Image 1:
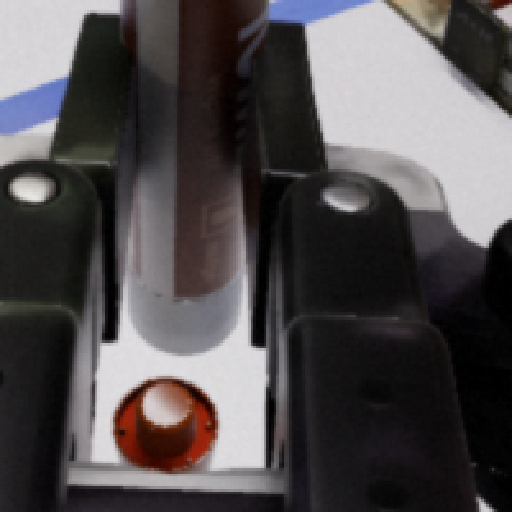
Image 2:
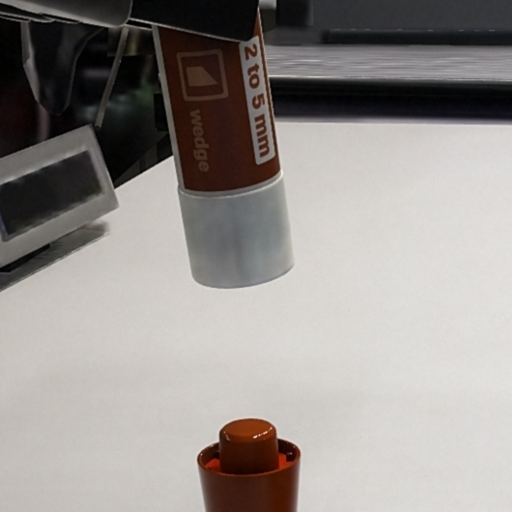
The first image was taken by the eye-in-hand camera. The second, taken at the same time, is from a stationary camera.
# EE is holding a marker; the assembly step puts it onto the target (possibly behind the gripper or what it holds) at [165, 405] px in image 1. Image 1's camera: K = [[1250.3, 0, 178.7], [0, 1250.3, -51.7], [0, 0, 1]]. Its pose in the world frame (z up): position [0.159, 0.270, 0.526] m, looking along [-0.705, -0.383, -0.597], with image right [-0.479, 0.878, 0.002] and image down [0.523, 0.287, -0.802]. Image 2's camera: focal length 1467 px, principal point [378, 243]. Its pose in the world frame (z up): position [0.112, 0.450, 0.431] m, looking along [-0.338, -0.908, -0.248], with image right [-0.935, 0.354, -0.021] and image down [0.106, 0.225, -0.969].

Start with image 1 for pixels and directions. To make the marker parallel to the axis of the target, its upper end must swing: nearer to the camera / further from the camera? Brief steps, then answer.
If it were straight, the marker would be seen about 38° from end-on
It's seen about 29° from end-on
Its upper end leans 38 - 29 = 9° nearer to the camera, so its leading end points further from the camera
Final answer: further
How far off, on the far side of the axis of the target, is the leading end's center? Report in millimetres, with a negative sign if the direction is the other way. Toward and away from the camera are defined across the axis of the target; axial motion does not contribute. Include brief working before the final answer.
Image 1: leading end at [184, 303], target at [165, 405]
Image 2: leading end at [243, 268], target at [247, 426]
Let g be the gap along the axis, d the offset away from image 1's camera, and s the offset to the right in image 1
s ≈ 3.1 mm
In image 1 it looks 15.1 mm out along the axis: 0.55 g + 0.84 d - 0.01 s = 15.1
In image 2 it looks 27.3 mm out along the axis: 0.93 g + 0.25 d - 0.26 s = 27.3
Solving: g = 30.8 mm, d = -2.2 mm
Final answer: -2.2
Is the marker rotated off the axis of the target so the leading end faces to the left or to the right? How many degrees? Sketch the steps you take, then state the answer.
Leading end at [184, 303]
50 mm back along its center line: [190, 109]
If it were straight, that would be at [185, 66]
The difference has a component of 4.4 px to the right
At about 7.6 px/mm, that's 4.4 / 7.6 = 0.6 mm
Its upper end leans asin(0.6 / 50) = 1° that way, so its leading end points to the left
Final answer: 1° left
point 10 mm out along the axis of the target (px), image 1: [165, 370]
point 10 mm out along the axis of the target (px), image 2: [245, 374]
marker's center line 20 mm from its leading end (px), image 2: [227, 159]
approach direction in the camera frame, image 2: [0.02, 0.97, 0.25]
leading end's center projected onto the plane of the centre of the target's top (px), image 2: [251, 434]
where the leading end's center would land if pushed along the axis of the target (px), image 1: [183, 415]
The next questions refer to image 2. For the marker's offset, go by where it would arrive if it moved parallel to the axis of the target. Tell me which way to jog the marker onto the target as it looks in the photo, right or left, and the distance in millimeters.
Left, 0.6 millimeters
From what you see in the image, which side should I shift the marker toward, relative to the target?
The left
